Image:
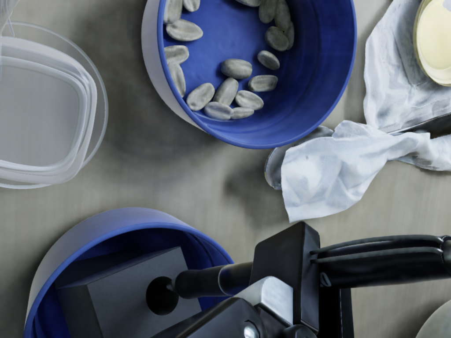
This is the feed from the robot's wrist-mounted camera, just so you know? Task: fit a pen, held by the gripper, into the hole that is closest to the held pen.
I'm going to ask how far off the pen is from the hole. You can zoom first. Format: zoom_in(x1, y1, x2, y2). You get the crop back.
zoom_in(120, 228, 230, 338)
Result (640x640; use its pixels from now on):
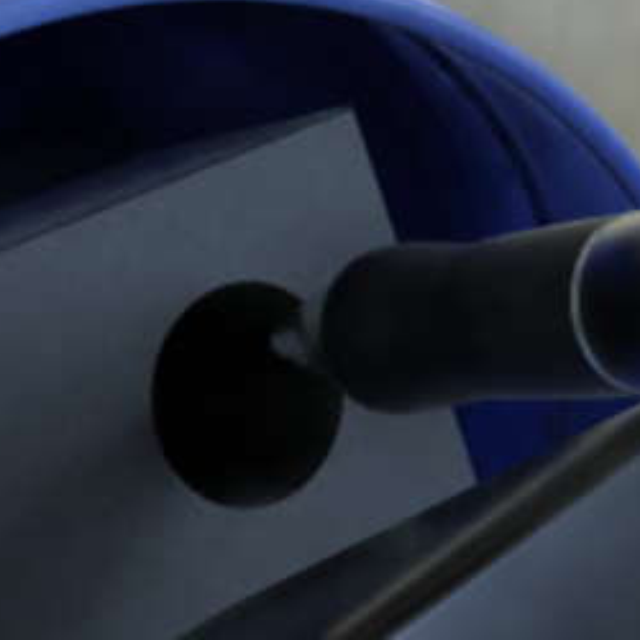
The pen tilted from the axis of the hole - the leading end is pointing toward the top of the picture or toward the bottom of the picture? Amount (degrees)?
0°
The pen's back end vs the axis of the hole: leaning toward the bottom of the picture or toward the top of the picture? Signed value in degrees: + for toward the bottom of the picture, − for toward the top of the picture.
0
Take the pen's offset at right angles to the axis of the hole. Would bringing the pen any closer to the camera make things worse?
No
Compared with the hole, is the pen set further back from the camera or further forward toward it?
Further back
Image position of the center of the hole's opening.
(249, 393)
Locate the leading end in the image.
(285, 341)
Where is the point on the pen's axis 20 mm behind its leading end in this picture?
(423, 326)
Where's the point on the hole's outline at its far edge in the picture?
(343, 384)
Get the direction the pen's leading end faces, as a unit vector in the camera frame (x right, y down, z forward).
[-0.59, 0.25, 0.76]
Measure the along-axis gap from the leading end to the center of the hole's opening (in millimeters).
2.3
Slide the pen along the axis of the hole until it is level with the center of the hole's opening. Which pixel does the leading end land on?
(269, 342)
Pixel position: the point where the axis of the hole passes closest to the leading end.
(264, 392)
